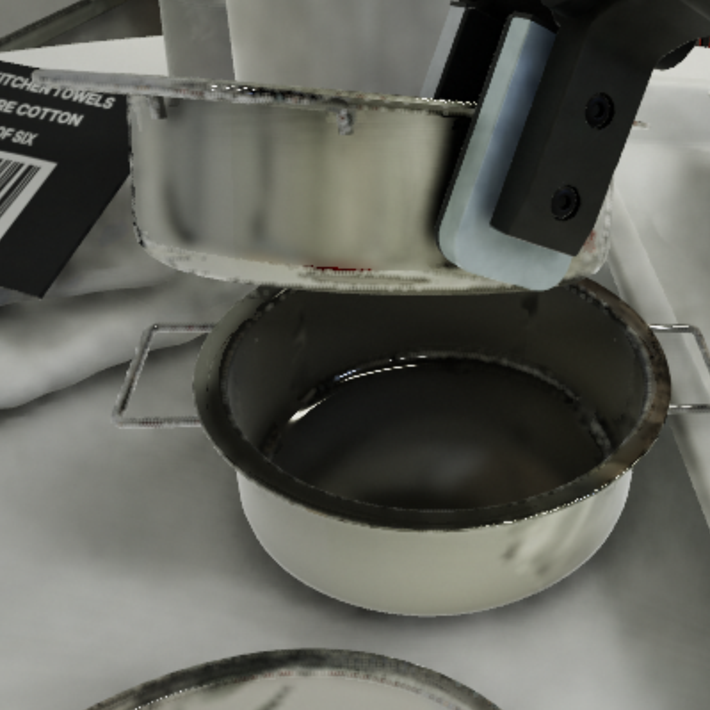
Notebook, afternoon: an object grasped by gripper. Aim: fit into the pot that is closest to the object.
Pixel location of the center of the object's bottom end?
(389, 260)
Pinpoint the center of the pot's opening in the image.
(448, 357)
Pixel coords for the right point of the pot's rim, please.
(646, 357)
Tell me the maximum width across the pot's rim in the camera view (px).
428 px
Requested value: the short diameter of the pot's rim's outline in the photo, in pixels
256 px
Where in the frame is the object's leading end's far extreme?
(394, 236)
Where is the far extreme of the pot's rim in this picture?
(444, 251)
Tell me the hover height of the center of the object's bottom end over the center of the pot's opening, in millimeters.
25 mm
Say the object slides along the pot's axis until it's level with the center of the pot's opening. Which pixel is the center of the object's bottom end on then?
(391, 360)
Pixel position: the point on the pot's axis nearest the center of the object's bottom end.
(450, 259)
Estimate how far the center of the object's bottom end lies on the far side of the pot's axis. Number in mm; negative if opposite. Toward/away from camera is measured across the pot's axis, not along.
-1
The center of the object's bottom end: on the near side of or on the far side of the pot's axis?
Near side
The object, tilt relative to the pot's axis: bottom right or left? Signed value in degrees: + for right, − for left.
-1
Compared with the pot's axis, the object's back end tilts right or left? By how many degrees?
Right, 1°
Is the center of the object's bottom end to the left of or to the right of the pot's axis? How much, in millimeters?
Left, 12 mm
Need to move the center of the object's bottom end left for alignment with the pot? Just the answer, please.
No
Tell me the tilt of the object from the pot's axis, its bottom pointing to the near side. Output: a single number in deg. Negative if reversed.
23
